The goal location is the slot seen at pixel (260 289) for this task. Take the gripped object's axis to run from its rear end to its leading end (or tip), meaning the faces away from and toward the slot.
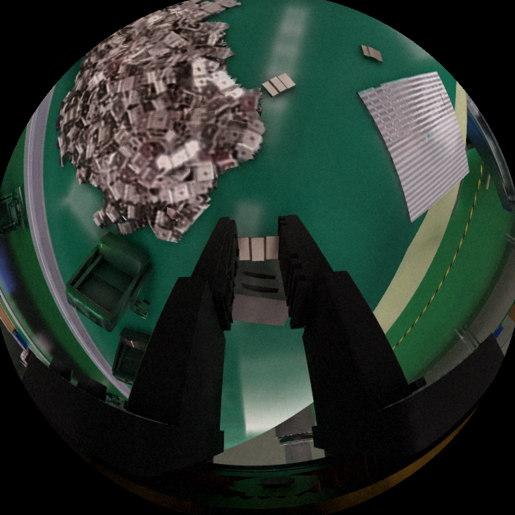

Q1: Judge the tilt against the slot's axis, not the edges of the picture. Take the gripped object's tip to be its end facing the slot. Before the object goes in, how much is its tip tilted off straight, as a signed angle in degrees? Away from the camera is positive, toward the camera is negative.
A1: +8.2°
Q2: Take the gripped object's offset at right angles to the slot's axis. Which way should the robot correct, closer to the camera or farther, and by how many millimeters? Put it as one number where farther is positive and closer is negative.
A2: +7 mm
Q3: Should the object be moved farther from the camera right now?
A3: Yes
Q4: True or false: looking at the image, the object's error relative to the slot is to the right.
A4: False
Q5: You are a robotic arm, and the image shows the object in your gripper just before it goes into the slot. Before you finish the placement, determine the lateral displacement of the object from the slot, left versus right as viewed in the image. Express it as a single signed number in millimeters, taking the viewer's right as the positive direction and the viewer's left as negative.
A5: -4 mm
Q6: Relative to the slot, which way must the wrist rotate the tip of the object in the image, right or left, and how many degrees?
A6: Left, 12.2 degrees
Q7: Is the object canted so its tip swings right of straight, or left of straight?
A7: Right
